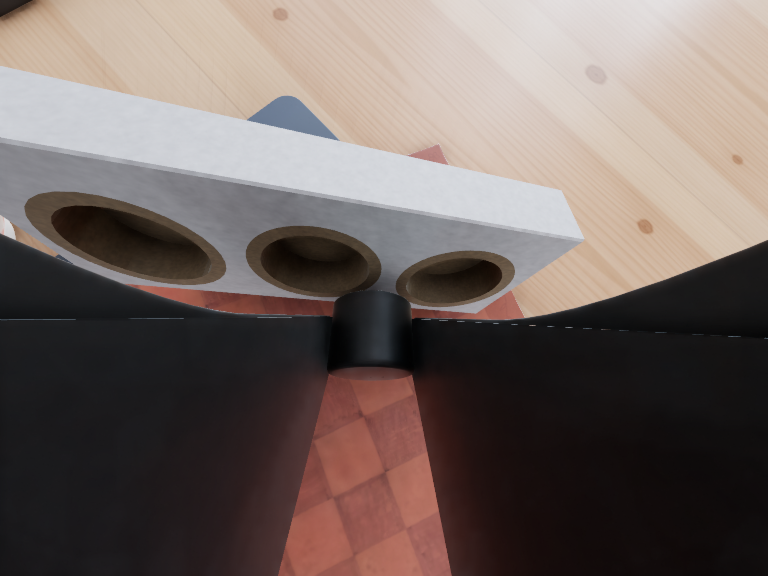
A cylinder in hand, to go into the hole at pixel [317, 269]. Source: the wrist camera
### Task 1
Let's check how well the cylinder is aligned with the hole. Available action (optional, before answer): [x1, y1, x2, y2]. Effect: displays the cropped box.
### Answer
[200, 100, 570, 470]
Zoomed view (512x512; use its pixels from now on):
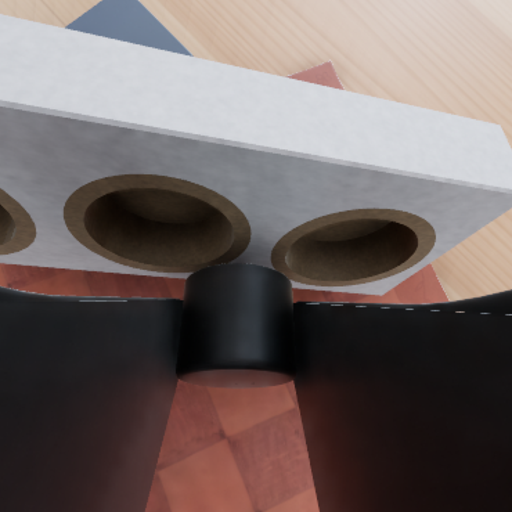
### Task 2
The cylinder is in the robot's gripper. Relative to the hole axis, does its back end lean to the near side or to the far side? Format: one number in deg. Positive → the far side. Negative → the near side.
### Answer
0
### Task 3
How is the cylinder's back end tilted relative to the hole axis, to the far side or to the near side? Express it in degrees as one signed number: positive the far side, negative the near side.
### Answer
0
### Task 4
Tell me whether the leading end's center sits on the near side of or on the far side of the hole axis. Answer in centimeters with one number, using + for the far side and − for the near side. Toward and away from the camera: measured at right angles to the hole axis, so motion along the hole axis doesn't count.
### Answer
1.3
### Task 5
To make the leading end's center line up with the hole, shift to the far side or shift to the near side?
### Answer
Near side
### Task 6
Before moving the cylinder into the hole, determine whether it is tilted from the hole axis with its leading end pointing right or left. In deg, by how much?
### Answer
Right, 1 degree
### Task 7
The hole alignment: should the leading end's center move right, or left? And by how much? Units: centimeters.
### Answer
Left, 2.0 cm
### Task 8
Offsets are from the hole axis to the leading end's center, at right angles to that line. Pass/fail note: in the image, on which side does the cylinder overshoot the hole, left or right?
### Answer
Right
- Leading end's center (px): (238, 287)
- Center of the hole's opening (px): (162, 234)
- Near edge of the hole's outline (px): (155, 188)
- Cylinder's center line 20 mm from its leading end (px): (236, 362)
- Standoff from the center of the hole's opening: 0.7 cm
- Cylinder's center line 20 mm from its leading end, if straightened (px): (238, 362)
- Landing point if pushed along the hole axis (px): (238, 263)
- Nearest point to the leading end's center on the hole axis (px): (158, 261)
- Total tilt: 1 degree
